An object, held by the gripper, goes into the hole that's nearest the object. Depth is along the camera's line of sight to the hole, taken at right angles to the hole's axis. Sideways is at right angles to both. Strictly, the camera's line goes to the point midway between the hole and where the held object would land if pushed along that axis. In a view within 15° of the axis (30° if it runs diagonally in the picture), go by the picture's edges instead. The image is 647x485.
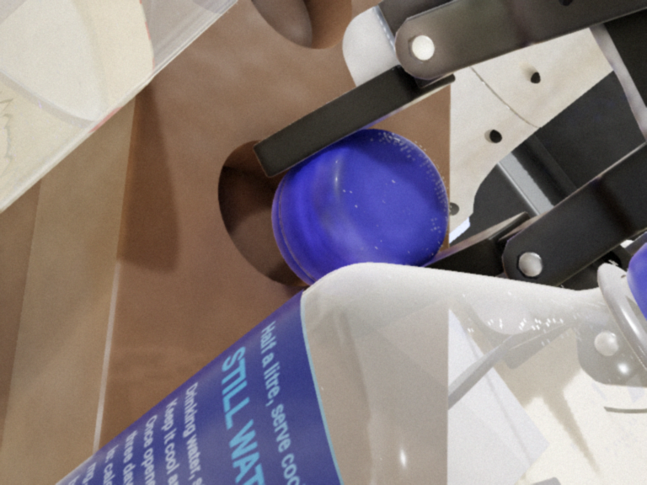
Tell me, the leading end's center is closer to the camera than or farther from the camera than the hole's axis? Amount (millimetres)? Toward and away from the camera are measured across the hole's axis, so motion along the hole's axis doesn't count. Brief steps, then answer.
Leading end at [330, 228], hole at [281, 213]
Gap along the axis ≈ 8.5 mm
Pushed straight in, it lands at [304, 242]
Its miss has a component of 5.3 px farther from the camera
Scale that way ≈ 3.43 px/mm
Offset = 5.3 / 3.43 = 1.5 mm
So: 1.5 mm farther
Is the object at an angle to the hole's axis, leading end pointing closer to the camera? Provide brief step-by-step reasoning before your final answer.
If it were straight, the object would be seen about 47° from end-on
It's seen about 36° from end-on
Its tail end leans 47 - 36 = 11° closer to the camera, so its leading end points farther from the camera
So: No
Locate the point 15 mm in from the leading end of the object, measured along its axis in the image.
[371, 207]
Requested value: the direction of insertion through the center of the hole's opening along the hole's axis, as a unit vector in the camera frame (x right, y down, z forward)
[-0.64, 0.34, 0.69]
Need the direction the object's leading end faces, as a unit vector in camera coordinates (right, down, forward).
[-0.53, 0.26, 0.81]
